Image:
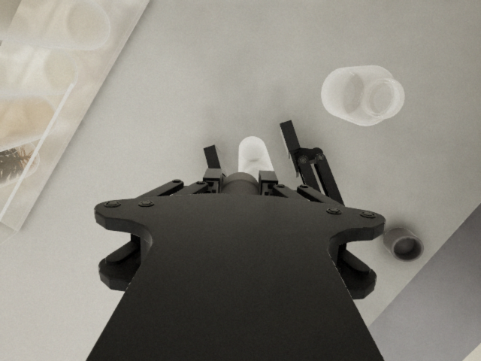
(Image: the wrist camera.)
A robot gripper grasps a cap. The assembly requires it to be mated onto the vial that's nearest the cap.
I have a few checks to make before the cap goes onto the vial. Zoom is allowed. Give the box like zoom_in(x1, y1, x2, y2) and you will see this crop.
zoom_in(180, 150, 300, 270)
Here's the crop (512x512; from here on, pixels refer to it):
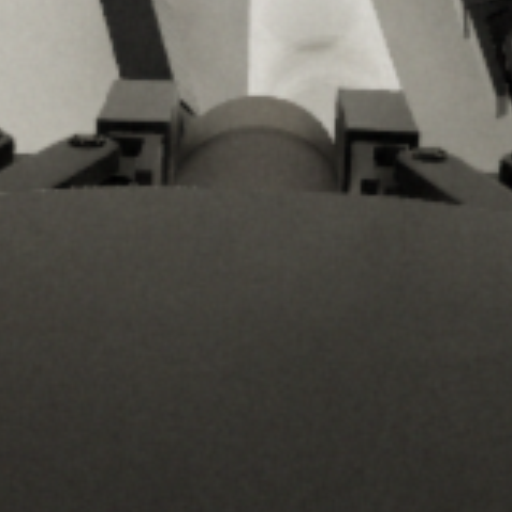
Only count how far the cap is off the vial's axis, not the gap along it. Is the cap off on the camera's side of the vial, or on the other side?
the other side
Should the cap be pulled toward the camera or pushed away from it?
pulled
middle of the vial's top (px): (330, 139)
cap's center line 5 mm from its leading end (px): (256, 186)
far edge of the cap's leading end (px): (262, 245)
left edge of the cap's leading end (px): (173, 175)
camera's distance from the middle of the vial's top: 17.9 cm
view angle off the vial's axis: 18°
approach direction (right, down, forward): [0.00, -0.30, 0.95]
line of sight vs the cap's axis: 22°
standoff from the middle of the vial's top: 2.6 mm
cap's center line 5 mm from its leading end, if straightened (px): (256, 184)
